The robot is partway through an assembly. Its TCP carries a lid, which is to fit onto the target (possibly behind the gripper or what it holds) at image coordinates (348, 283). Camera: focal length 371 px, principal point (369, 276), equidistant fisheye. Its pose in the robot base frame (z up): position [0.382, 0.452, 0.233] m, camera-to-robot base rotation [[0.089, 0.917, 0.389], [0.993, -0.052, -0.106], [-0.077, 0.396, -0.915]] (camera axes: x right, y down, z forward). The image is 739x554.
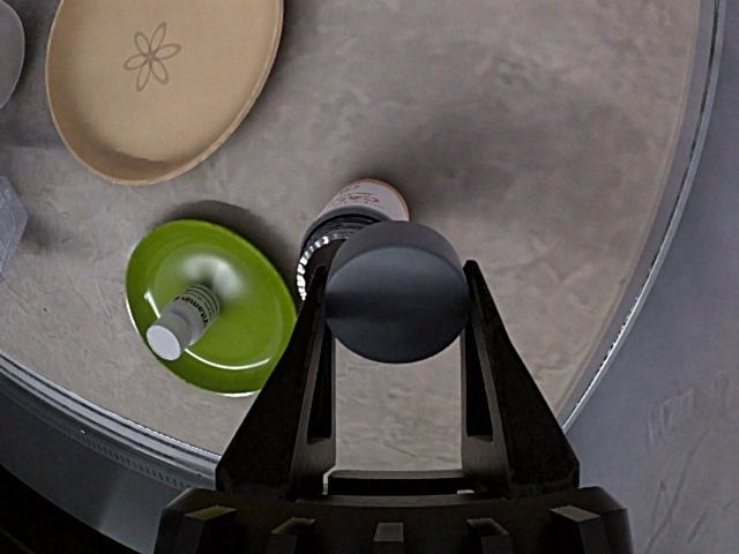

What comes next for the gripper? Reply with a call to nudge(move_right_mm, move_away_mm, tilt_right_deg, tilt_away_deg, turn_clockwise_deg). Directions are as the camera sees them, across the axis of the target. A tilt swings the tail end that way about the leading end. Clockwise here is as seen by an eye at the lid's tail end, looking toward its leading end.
nudge(-17.8, 6.2, -2, -8, 0)
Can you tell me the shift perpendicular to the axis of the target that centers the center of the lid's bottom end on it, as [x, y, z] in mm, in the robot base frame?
[1.7, -18.8, 0.0]
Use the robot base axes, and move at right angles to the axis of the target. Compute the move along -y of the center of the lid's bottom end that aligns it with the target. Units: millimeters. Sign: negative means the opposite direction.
18.8
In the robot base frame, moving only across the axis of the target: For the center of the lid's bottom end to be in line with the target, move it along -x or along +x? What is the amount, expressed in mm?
+x, 1.7 mm
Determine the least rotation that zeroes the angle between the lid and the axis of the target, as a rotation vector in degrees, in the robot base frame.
[0, -8, 0]
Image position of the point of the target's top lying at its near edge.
(355, 232)
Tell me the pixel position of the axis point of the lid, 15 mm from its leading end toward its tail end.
(396, 306)
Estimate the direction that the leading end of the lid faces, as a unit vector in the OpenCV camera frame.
[0.06, -0.52, 0.85]
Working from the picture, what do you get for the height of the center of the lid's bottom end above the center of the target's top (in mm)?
5.4 mm
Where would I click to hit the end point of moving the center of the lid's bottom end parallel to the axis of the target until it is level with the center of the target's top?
(396, 276)
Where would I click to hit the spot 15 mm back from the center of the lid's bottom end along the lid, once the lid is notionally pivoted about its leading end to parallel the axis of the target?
(396, 301)
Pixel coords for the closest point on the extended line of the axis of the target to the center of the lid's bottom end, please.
(346, 289)
